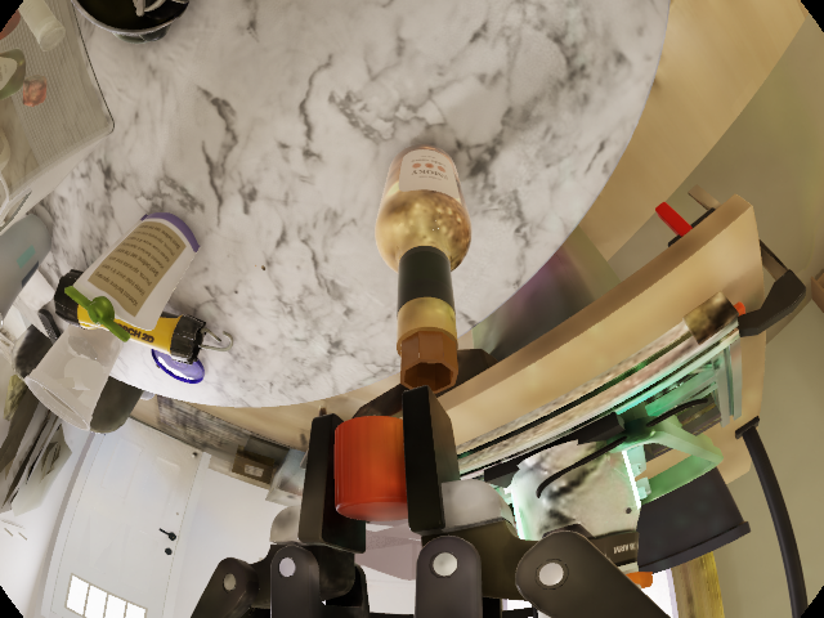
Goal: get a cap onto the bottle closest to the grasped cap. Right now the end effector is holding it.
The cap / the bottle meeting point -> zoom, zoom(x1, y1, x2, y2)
zoom(250, 280, 510, 540)
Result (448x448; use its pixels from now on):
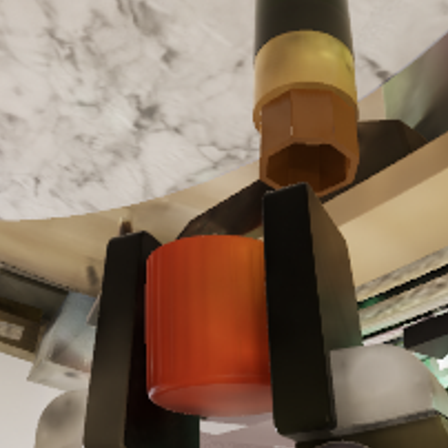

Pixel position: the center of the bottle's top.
(308, 168)

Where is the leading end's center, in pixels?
(221, 269)

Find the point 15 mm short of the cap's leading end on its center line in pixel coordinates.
(221, 359)

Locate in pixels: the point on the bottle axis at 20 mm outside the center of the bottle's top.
(311, 268)

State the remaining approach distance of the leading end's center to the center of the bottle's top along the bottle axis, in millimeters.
22 mm

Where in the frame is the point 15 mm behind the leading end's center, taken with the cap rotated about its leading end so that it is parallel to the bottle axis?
(215, 359)

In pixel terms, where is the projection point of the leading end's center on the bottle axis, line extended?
(311, 276)

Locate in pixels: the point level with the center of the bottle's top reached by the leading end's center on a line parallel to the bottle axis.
(229, 160)

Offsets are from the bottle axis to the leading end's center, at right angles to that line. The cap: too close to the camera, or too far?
Too close

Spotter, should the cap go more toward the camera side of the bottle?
No

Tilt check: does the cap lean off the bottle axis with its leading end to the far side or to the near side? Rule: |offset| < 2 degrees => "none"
none
